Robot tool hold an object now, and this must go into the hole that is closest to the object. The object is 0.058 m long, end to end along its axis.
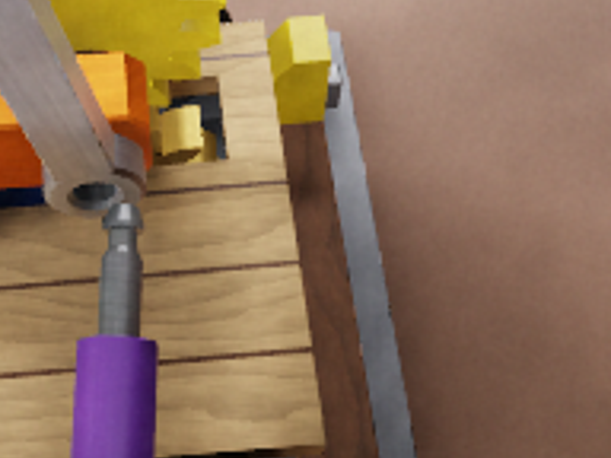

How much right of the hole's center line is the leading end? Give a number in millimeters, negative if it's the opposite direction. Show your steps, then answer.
Leading end at (124, 207), hole at (95, 196)
Gap along the axis ≈ 2.1 mm
Pushed straight in, it lands at (123, 194)
Its miss has a component of 28.3 px right
Scale that way ≈ 6.9 px/mm
Offset = 28.3 / 6.9 = 4.1 mm
Answer: +4.1

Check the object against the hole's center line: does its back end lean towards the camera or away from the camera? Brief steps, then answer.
If it were straight, the object would be seen about 62° from end-on
It's seen about 73° from end-on
Its back end leans 73 - 62 = 11° away from the camera, so its leading end points towards the camera
Answer: Away

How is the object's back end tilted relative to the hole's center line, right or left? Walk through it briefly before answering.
Leading end at (124, 207)
30 mm back along its center line: (115, 417)
If it were straight, that would be at (139, 407)
The difference has a component of 24.4 px left
At about 7.44 px/mm, that's 24.4 / 7.44 = 3.3 mm
Its back end leans asin(3.3 / 30) = 6° that way, so its leading end points right
Answer: Left

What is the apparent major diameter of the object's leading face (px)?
36 px

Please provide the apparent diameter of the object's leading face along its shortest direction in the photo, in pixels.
10 px

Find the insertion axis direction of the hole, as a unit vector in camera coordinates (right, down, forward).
[-0.07, -0.87, 0.48]

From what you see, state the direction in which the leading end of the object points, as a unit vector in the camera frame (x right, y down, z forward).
[0.04, -0.95, 0.31]

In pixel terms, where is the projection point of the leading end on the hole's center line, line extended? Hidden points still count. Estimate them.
(96, 209)
